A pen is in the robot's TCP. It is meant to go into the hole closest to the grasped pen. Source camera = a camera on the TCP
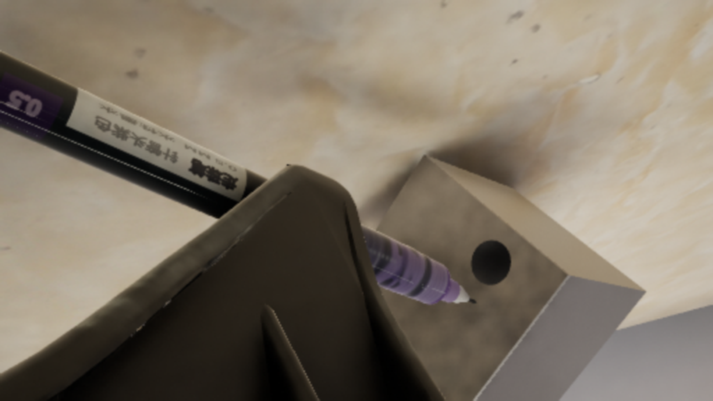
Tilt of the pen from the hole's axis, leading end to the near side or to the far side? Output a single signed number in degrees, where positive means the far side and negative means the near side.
-8
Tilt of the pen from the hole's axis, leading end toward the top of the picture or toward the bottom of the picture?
Down
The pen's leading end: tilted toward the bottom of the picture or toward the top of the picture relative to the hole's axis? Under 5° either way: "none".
Down
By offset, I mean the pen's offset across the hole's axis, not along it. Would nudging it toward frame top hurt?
No
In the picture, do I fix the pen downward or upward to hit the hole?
Fix it upward in the picture.
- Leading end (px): (476, 302)
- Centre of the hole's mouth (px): (490, 262)
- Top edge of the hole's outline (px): (493, 240)
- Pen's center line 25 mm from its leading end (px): (403, 270)
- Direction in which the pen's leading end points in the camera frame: [0.72, 0.36, 0.60]
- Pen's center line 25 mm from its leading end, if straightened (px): (410, 295)
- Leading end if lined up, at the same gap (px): (485, 261)
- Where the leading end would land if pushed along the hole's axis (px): (481, 303)
